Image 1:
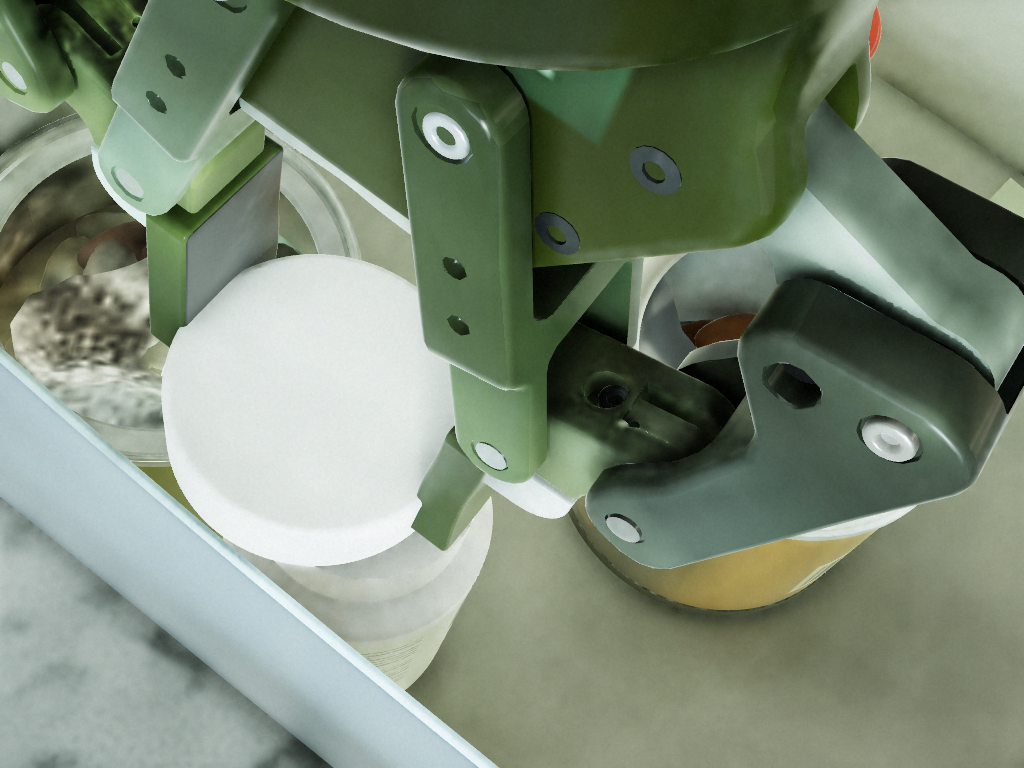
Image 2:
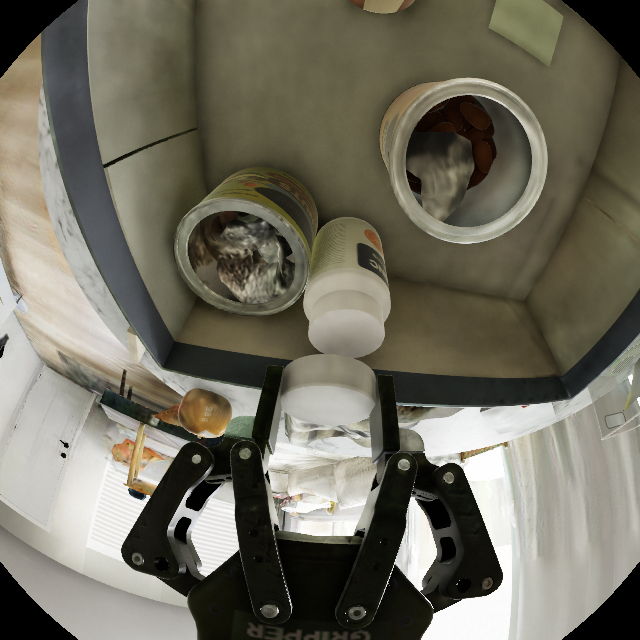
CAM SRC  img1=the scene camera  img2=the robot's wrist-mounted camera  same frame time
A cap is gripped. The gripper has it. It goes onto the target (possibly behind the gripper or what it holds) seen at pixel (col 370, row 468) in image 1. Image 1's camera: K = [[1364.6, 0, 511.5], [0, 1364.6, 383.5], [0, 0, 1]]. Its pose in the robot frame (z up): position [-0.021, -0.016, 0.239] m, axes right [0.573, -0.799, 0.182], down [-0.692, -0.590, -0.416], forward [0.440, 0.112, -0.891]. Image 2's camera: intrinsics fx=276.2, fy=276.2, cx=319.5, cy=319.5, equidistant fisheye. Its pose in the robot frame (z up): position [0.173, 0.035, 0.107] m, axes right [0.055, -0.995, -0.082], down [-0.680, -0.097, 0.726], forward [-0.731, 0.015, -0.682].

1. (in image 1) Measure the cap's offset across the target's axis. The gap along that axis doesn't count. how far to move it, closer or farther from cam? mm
farther, 3.7 mm
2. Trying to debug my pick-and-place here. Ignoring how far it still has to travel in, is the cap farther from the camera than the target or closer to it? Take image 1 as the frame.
Closer
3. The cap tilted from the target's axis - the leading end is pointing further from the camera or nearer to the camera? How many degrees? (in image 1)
1° further
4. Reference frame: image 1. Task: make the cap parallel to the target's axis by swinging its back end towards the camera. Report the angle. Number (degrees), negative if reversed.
-1
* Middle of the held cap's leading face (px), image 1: x=316, y=425
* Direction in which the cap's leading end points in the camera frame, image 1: [-0.18, 0.40, 0.90]
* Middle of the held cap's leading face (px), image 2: x=328, y=380
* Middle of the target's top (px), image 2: x=346, y=336
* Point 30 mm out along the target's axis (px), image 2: x=344, y=385
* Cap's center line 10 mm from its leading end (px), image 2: x=327, y=398
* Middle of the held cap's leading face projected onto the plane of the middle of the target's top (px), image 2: x=331, y=344
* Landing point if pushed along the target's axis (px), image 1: x=309, y=476
